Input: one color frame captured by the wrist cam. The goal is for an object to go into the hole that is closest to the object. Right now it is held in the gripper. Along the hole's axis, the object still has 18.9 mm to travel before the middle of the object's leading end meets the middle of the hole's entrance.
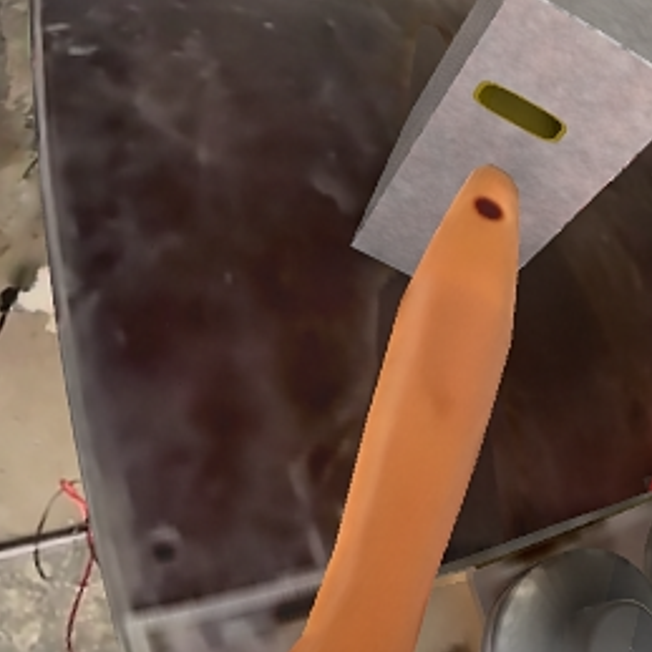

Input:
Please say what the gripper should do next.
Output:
Swing the object's rear end 8 degrees to the far side, pivoting on its leading end. Shift the object 1.1 mm right and 2.7 mm to the near side. Then guide it straight in.
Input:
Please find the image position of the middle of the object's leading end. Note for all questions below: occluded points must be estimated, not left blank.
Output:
[496, 172]
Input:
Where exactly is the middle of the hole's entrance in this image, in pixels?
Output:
[520, 112]
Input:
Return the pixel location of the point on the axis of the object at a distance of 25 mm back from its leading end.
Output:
[476, 248]
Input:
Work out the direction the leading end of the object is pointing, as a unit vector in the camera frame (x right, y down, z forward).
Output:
[0.30, -0.75, 0.58]
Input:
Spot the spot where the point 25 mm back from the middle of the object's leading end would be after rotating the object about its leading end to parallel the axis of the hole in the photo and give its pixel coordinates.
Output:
[469, 258]
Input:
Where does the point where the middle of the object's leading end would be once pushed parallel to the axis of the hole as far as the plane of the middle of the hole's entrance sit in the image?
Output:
[513, 118]
